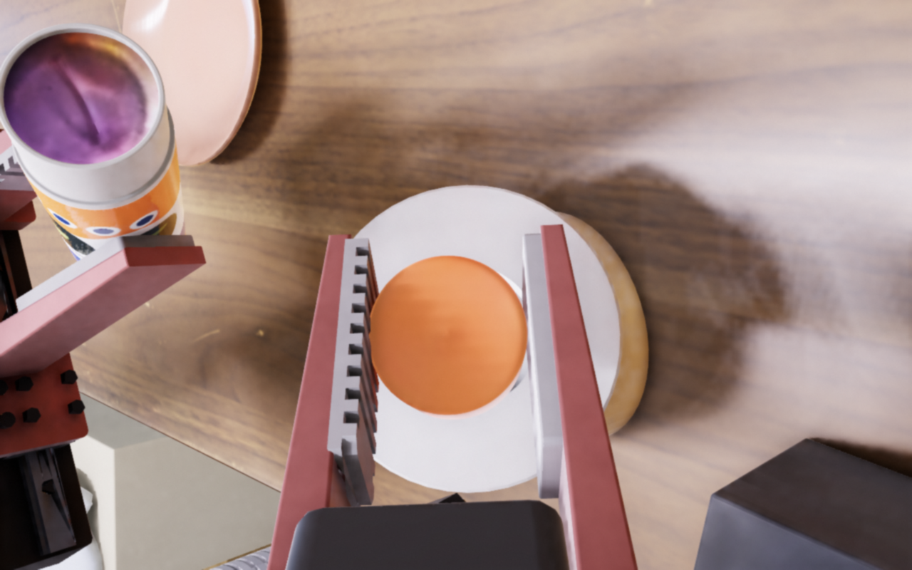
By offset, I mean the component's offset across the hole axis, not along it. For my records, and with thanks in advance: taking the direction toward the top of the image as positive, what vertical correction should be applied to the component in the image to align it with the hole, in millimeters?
+4 mm
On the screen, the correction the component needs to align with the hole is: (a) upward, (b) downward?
(a) upward
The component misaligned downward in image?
Yes
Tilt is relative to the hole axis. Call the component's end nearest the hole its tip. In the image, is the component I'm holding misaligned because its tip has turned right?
No
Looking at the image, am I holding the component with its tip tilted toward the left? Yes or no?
Yes
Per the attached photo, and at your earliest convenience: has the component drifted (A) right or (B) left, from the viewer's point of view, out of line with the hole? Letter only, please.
B
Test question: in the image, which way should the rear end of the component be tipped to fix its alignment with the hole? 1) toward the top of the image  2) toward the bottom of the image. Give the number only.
2
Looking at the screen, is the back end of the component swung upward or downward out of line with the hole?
upward
